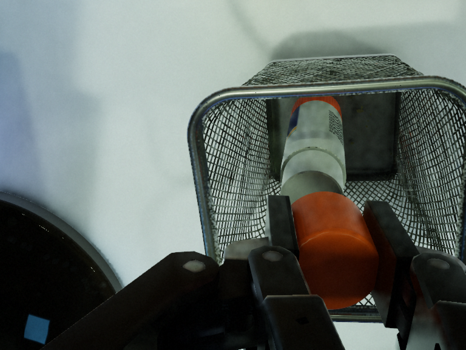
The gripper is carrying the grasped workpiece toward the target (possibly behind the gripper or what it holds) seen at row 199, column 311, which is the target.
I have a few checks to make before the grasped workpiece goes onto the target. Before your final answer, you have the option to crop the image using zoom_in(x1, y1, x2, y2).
zoom_in(230, 120, 430, 320)
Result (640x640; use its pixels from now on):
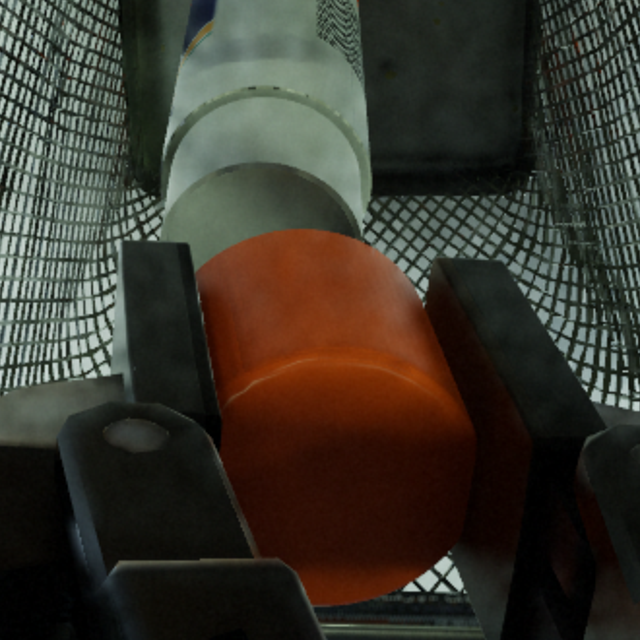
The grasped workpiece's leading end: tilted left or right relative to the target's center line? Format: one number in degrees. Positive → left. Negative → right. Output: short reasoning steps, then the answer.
Leading end at x=294, y=349
20 mm back along its center line: x=322, y=455
If it were straight, that would be at x=292, y=462
The difference has a component of 29.8 px right
At about 11.08 px/mm, that's 29.8 / 11.08 = 2.7 mm
Its back end leans asin(2.7 / 20) = 8° that way, so its leading end points left
Answer: 8
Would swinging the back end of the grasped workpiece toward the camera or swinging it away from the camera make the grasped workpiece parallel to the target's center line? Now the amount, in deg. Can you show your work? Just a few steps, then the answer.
Leading end at x=294, y=349
20 mm back along its center line: x=322, y=455
If it were straight, that would be at x=292, y=462
The difference has a component of 7.4 px toward the camera
At about 9.07 px/mm, that's 7.4 / 9.07 = 0.8 mm
Its back end leans asin(0.8 / 20) = 2° that way, so its leading end points away from the camera
Answer: 2° away
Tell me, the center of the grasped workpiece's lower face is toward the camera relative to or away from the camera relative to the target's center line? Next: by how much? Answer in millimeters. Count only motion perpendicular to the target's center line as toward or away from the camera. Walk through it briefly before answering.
Leading end at x=294, y=349, target at x=260, y=254
Gap along the axis ≈ 26.3 mm
Pushed straight on, it lands at x=295, y=232
Its miss has a component of 23.3 px toward the camera
Scale that way ≈ 7.57 px/mm
Offset = 23.3 / 7.57 = 3.1 mm
Answer: 3.1 mm toward
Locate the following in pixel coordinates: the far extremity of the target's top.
x=257, y=342
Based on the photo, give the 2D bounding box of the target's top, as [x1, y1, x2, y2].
[159, 163, 362, 340]
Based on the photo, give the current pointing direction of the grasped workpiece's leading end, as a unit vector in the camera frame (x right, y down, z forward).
[0.03, -0.39, 0.92]
